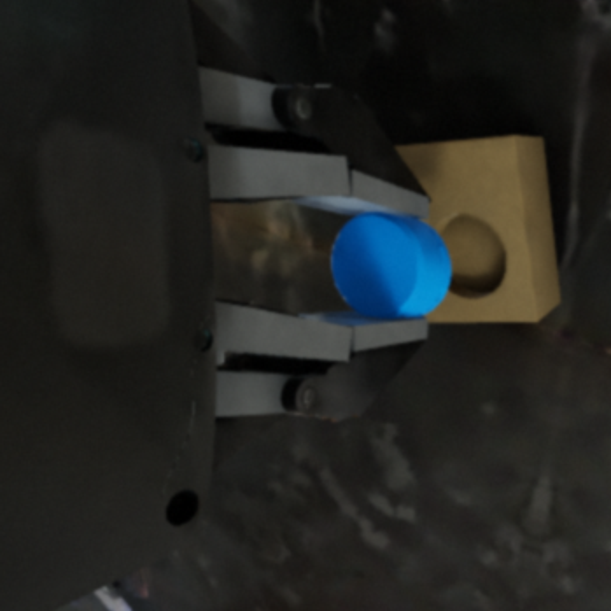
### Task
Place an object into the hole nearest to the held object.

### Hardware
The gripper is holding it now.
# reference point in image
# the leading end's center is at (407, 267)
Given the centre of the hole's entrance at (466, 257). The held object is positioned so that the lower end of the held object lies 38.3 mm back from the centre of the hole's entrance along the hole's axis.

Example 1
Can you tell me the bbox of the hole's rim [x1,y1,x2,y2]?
[427, 213, 506, 298]

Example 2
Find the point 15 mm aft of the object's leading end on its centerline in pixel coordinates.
(375, 266)

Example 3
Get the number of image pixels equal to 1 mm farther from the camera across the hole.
2.4

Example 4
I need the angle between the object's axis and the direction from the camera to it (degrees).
33 degrees

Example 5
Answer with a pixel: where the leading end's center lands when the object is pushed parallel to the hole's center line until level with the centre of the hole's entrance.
(465, 247)

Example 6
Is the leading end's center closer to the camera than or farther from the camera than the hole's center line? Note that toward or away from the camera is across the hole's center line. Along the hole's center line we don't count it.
closer

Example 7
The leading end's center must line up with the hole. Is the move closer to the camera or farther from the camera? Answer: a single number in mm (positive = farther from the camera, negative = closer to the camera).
1.2

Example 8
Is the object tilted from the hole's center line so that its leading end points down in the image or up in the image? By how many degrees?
down, 12 degrees

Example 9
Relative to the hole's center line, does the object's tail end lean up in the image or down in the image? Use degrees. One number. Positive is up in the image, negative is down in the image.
12

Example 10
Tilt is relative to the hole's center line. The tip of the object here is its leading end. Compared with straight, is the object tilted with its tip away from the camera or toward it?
It's tilted with its tip away from the camera.

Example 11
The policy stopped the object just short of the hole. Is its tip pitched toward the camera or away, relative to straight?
Its tip is pitched away from the camera.
